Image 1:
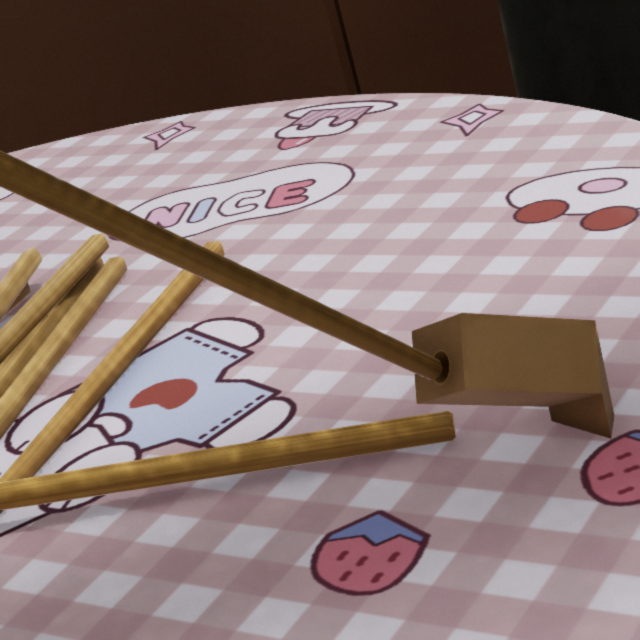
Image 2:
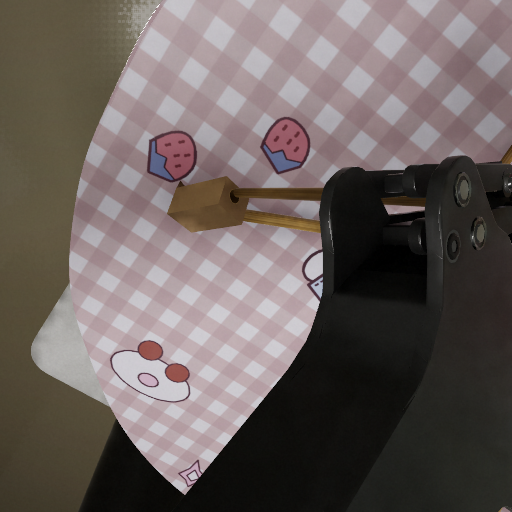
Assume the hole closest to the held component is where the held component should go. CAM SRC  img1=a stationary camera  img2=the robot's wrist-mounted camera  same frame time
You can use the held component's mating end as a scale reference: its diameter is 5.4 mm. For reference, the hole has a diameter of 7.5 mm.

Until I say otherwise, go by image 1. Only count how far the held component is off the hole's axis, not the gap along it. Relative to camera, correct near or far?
Far
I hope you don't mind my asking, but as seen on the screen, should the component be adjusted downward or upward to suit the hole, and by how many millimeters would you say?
Upward, 1 mm
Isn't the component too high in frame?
No
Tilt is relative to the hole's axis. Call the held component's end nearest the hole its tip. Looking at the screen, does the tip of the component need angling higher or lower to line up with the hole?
Higher
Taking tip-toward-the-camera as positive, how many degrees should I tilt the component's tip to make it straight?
5.3 degrees
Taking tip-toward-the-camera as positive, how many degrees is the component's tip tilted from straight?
-5.3 degrees
